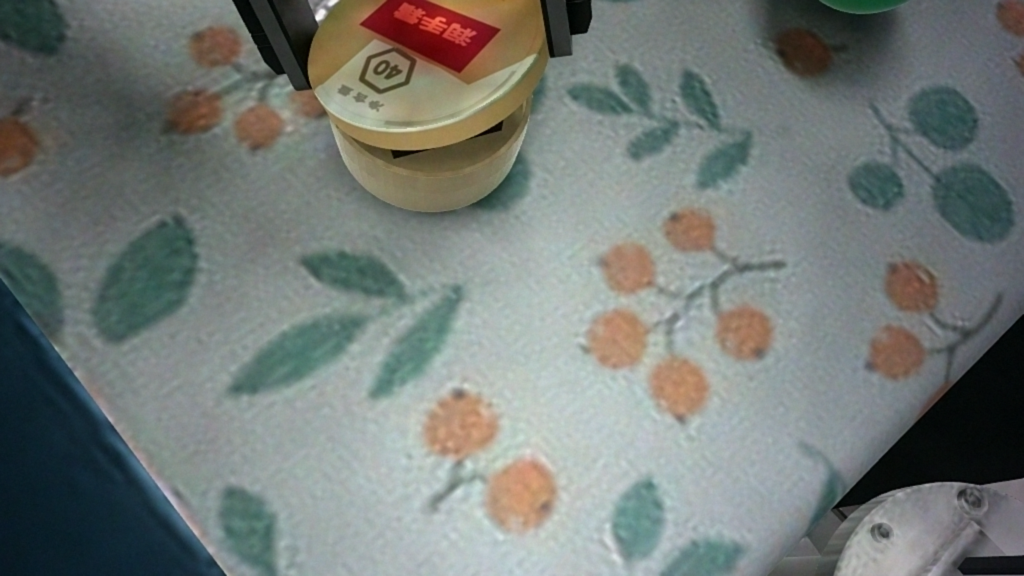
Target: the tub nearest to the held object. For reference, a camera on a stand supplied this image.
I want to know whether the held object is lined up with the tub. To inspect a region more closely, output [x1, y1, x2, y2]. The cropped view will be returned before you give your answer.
[260, 0, 650, 390]
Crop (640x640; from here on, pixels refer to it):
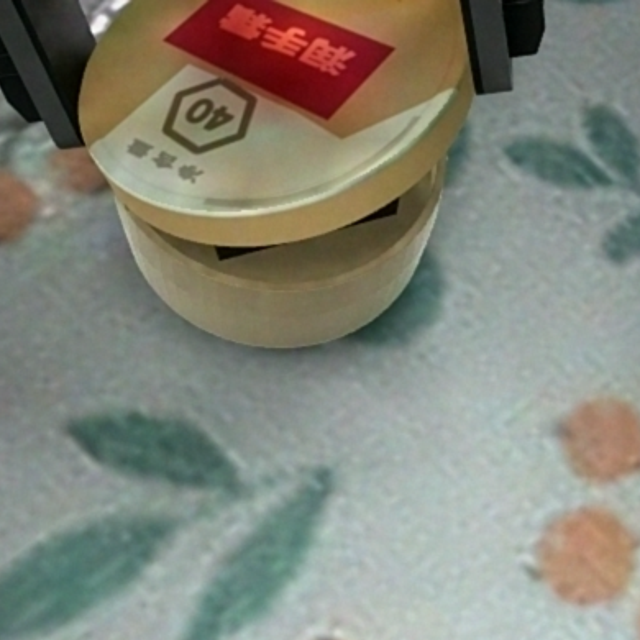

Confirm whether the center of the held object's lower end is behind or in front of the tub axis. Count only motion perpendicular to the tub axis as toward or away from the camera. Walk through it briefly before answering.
Bottom at [284, 97], tub at [279, 142]
Gap along the axis ≈ 13.2 mm
Pushed straight on, it lands at [283, 139]
Its miss has a component of 2.5 px away from the viewer
Scale that way ≈ 4.16 px/mm
Offset = 2.5 / 4.16 = 0.6 mm
Final answer: behind

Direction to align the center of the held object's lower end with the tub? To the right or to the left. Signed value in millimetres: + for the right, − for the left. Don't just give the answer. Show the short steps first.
Bottom at [284, 97], tub at [279, 142]
Gap along the axis ≈ 13.2 mm
Pushed straight on, it lands at [283, 139]
Its miss has a component of 3.9 px to the right
Scale that way ≈ 5.02 px/mm
Offset = 3.9 / 5.02 = 0.8 mm
Final answer: -0.8

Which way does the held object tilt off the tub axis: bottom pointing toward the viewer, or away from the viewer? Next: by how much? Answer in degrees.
10° toward

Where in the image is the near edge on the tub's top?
[275, 293]

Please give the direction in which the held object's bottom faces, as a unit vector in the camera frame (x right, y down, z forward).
[0.18, 0.50, 0.85]

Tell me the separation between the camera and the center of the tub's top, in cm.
25.4 cm

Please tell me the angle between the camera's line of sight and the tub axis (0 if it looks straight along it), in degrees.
36

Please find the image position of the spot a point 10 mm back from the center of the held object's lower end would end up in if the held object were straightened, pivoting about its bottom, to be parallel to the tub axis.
[285, 62]
